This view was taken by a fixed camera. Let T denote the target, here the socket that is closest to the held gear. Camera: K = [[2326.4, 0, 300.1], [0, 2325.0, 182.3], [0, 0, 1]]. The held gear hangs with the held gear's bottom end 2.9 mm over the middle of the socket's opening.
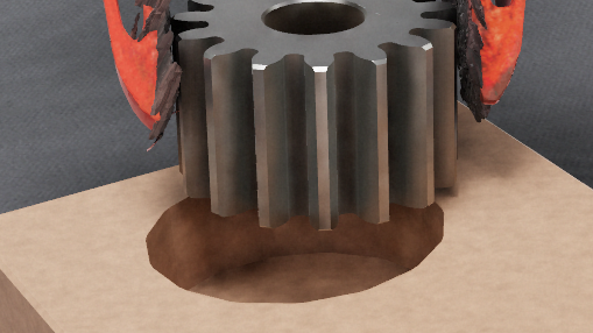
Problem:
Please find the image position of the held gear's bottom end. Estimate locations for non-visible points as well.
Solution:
(319, 172)
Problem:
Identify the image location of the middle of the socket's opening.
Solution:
(295, 231)
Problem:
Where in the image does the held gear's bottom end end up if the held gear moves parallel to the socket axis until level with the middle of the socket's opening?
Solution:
(320, 189)
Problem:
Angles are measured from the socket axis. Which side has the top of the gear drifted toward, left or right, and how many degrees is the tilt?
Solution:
Right, 3°
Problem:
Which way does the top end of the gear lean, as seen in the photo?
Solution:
Right
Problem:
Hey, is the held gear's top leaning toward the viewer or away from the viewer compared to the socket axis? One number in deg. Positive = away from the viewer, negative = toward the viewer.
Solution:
1
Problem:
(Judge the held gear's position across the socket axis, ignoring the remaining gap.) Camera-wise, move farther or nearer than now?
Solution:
Nearer
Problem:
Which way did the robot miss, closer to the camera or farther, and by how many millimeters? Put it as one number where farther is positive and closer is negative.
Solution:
+13.4 mm
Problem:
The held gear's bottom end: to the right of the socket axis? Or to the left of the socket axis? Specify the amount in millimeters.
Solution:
Right, 4.4 mm
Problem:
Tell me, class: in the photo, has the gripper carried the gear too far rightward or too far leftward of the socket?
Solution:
It has carried it too far rightward.
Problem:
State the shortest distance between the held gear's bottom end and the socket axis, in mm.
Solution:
14.1 mm
